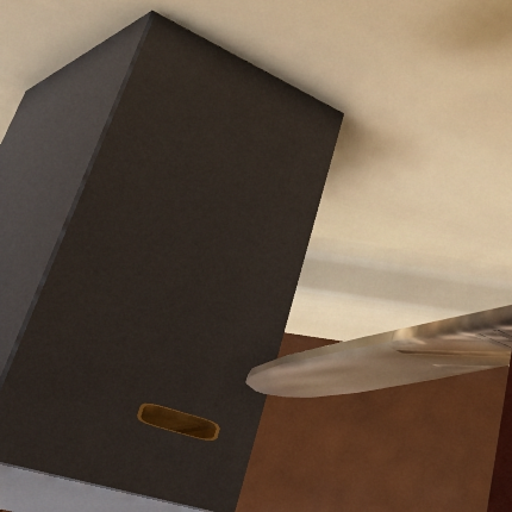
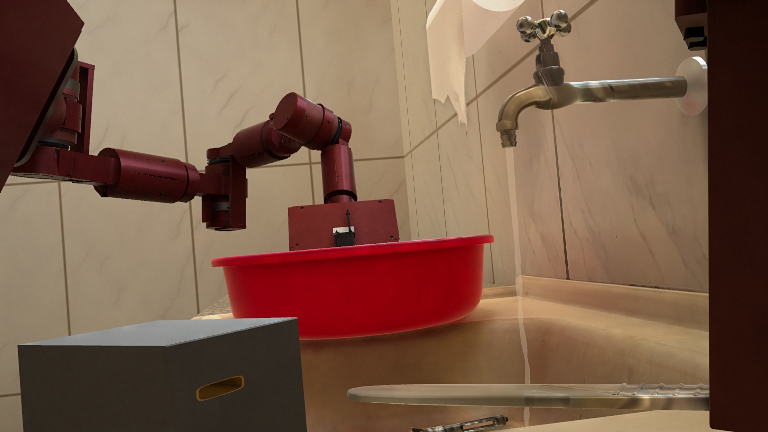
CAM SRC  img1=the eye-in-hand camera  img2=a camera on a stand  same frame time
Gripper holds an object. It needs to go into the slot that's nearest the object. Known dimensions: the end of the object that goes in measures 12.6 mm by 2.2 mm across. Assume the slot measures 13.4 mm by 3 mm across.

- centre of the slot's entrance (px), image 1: [179, 422]
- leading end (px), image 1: [261, 387]
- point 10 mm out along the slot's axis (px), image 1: [211, 417]
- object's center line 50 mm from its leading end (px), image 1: [479, 342]
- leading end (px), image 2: [349, 392]
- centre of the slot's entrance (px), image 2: [221, 387]
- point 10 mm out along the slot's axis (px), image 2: [253, 389]
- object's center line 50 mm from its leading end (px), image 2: [590, 396]
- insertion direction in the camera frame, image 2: [-0.84, 0.09, 0.54]
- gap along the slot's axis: 0.0319 m
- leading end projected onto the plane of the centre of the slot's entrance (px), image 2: [238, 387]
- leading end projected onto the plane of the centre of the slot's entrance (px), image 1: [152, 407]
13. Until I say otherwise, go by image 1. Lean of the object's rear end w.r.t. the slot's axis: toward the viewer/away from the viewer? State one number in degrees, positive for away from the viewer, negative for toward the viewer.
-3
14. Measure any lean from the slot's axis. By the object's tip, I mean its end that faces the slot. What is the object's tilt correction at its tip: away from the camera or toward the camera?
The tip needs 3° toward the camera.
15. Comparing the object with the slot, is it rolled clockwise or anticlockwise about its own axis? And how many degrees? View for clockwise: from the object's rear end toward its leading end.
clockwise, 1°
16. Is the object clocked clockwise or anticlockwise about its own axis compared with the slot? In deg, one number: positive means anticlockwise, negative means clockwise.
-1
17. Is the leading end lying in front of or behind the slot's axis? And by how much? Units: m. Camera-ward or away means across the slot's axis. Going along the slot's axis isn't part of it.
in front, 0.0045 m
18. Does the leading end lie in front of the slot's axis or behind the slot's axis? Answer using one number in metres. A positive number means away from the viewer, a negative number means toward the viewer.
-0.0045
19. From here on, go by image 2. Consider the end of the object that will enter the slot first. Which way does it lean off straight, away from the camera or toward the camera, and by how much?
Toward the camera, 3°
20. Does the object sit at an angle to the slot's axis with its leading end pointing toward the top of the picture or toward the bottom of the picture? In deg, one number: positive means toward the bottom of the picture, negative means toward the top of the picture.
+2
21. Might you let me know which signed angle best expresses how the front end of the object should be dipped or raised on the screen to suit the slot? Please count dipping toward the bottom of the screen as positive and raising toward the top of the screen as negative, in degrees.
-2°
